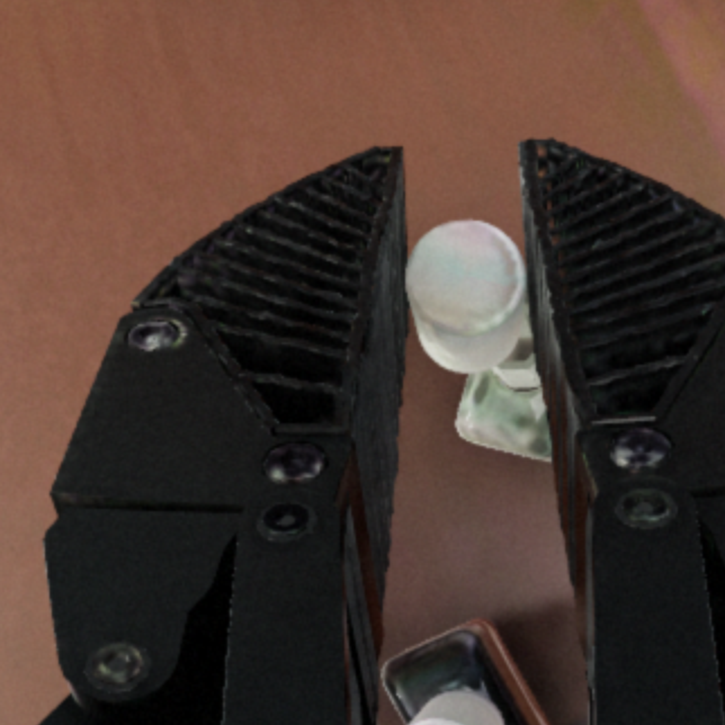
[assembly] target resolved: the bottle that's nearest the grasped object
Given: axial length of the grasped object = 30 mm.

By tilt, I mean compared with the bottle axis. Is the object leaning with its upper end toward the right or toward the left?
Its upper end is leaning toward the right.

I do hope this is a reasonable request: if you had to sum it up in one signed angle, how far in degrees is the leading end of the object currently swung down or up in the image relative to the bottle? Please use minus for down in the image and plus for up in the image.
-2°

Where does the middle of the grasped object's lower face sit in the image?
(468, 322)

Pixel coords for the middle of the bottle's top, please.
(513, 336)

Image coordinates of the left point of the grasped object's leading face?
(417, 321)

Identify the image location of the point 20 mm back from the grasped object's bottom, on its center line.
(466, 293)

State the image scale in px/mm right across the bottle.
5.9

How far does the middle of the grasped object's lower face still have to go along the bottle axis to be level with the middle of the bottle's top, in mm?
Unclear when looking along the axis: probably 0 to 18 mm. A look from the side would settle it.

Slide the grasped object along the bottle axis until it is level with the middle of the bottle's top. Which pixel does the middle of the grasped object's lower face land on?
(478, 337)
